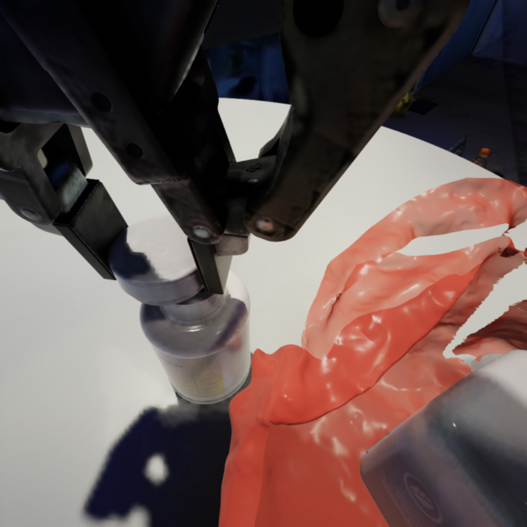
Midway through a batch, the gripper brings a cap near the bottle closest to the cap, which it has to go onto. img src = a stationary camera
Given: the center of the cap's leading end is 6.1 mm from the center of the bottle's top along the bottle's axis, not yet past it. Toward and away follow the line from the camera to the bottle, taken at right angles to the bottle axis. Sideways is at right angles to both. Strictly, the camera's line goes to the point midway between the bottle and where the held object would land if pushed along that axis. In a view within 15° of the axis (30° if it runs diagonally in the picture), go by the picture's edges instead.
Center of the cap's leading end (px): [169, 271]
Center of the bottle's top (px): [189, 276]
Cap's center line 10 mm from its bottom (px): [164, 255]
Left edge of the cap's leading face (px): [124, 282]
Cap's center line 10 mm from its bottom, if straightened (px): [164, 255]
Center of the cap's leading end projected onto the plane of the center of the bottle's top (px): [171, 280]
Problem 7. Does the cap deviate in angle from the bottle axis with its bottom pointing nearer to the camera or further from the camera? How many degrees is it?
0°
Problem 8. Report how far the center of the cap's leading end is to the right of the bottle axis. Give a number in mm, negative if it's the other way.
-7.8
